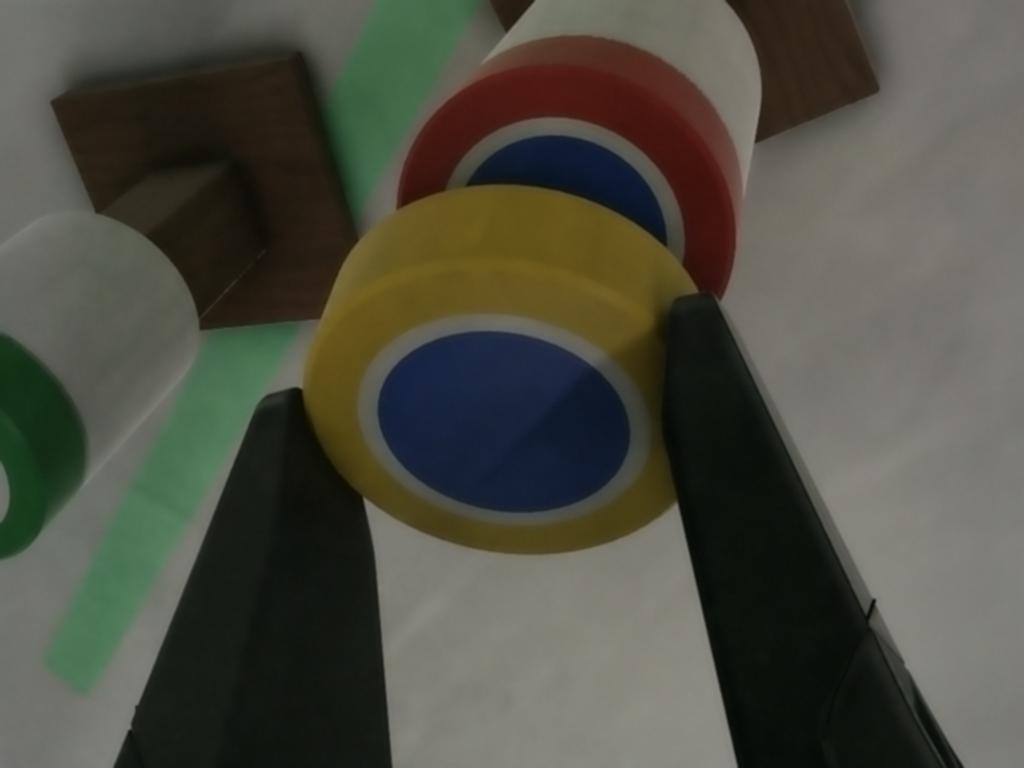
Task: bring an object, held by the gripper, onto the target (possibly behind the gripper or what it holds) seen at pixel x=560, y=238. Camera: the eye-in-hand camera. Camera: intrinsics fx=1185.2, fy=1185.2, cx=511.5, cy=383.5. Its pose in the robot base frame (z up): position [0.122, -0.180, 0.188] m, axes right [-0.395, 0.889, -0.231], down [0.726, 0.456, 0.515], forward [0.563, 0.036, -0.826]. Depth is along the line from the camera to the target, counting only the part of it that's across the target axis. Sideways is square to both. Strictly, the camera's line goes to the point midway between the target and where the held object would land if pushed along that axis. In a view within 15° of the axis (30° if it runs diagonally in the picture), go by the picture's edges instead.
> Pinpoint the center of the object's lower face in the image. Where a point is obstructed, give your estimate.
x=519, y=342

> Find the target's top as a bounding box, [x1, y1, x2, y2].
[396, 69, 734, 385]

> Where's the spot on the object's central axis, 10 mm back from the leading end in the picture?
x=506, y=407

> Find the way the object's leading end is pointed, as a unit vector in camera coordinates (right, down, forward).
[0.13, -0.68, 0.72]

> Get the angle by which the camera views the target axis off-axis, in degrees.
27.0°

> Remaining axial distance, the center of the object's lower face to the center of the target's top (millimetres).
17.7 mm

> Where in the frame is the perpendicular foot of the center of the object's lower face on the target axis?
x=526, y=308

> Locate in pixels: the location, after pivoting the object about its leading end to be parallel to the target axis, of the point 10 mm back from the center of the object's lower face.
x=496, y=391

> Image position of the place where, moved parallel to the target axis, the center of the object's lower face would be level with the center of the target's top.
x=553, y=269

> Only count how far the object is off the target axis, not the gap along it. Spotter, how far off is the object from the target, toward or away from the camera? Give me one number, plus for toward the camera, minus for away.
-4.1 mm

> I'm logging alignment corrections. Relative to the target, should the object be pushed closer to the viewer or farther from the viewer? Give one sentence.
It should be pushed closer to the viewer.

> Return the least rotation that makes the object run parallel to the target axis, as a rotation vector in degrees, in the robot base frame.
[10, -8, 0]

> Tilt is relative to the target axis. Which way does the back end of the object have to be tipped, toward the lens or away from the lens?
Toward the lens

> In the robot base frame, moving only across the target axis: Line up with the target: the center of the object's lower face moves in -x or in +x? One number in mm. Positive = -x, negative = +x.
4.0

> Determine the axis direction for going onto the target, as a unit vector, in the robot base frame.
[0.00, 0.00, -1.00]

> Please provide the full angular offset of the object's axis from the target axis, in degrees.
12.4°
